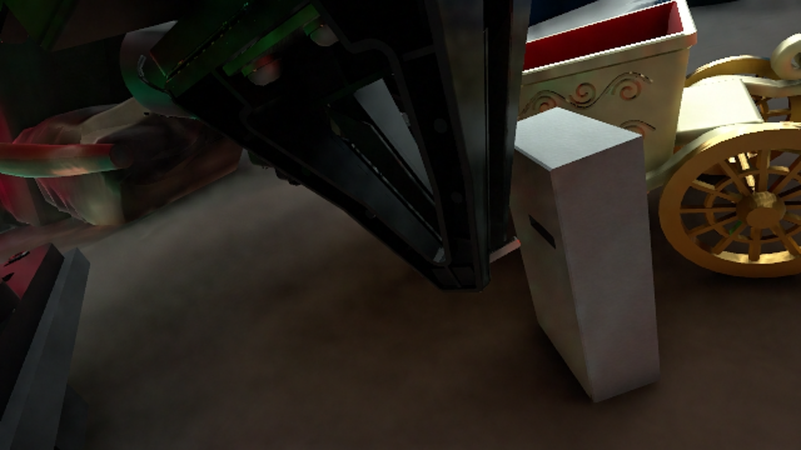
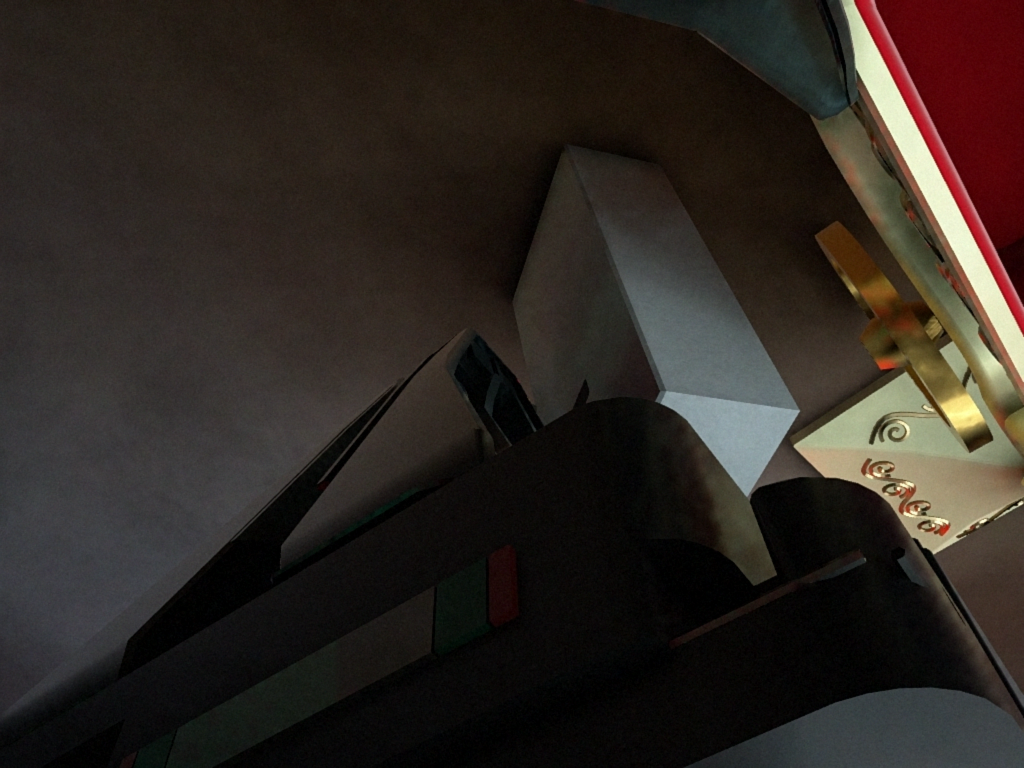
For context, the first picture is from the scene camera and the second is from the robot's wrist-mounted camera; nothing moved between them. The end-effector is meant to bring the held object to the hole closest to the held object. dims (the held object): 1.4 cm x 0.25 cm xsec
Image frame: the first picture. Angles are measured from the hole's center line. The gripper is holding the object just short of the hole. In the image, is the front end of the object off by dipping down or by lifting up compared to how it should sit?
up
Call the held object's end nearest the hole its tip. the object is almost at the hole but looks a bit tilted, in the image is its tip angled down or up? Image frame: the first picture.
its tip is angled up.
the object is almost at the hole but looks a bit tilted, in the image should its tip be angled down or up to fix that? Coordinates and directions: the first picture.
its tip should be angled down.
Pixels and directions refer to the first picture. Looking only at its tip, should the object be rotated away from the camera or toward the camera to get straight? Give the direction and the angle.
Away from the camera, 11°
